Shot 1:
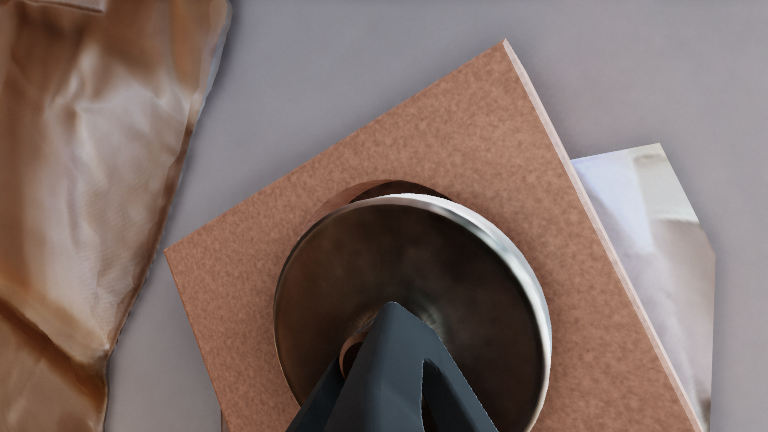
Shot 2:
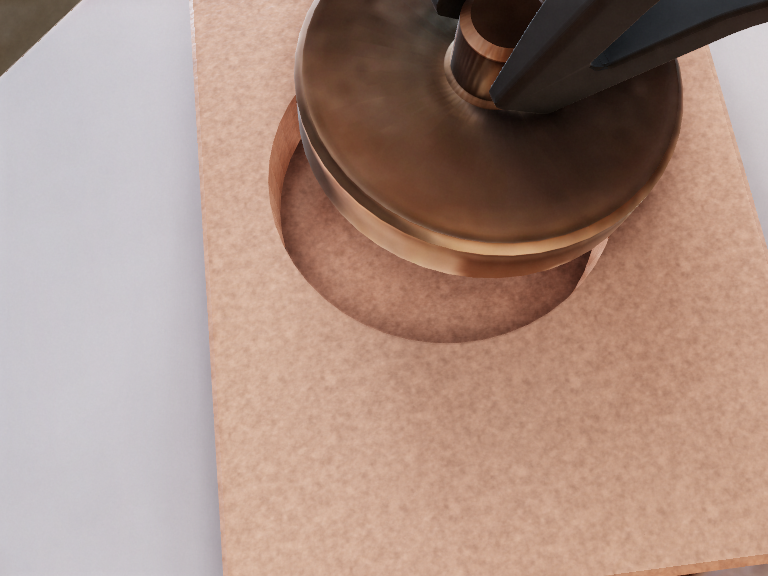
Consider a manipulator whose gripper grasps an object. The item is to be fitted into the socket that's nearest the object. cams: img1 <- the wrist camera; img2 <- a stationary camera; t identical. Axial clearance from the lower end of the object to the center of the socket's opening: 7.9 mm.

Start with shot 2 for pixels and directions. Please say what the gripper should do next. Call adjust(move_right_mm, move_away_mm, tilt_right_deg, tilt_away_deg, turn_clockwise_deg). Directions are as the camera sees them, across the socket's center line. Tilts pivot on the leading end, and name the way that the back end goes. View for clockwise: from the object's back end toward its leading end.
adjust(-4.6, -10.2, -3, -3, 0)
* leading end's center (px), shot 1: (411, 324)
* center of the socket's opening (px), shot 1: (387, 300)
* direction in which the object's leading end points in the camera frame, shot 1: [0.38, -0.11, 0.92]
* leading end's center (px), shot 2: (478, 110)
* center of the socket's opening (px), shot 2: (442, 172)
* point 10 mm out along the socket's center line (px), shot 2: (446, 148)
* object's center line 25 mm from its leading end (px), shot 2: (505, 26)
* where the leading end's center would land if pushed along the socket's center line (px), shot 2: (473, 131)
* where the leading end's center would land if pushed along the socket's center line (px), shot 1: (421, 316)
